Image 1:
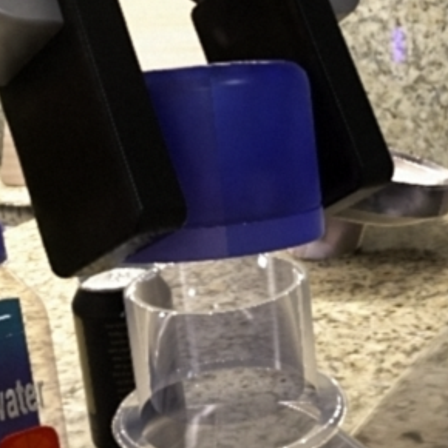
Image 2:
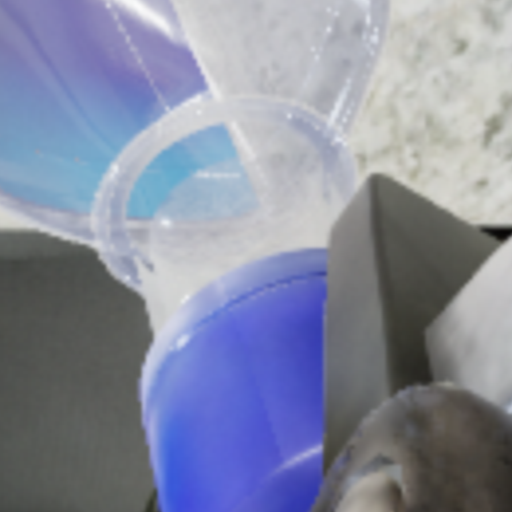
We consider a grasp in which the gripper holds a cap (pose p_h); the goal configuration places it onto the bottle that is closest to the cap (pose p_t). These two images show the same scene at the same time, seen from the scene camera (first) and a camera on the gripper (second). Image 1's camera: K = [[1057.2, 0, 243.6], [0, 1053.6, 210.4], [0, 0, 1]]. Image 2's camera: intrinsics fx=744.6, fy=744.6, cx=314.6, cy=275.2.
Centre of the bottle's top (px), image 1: (216, 281)
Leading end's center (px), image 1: (210, 244)
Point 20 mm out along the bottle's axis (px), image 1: (200, 138)
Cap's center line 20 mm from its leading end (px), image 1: (196, 95)
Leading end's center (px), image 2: (293, 371)
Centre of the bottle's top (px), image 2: (278, 329)
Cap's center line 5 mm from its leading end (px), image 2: (307, 406)
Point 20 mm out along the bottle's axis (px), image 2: (344, 496)
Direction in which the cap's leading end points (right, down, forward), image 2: [-0.29, -0.58, 0.76]
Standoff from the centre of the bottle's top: 5 mm
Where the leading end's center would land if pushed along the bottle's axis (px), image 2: (277, 331)
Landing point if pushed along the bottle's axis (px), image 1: (215, 282)

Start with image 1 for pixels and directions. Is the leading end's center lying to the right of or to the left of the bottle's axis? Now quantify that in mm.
0 mm

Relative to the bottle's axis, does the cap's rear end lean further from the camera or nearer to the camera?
Further

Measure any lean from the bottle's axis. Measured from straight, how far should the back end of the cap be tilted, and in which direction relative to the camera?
10.1°, toward the camera

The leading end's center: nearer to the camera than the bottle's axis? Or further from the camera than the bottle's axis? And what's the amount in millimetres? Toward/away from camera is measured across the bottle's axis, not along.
0 mm
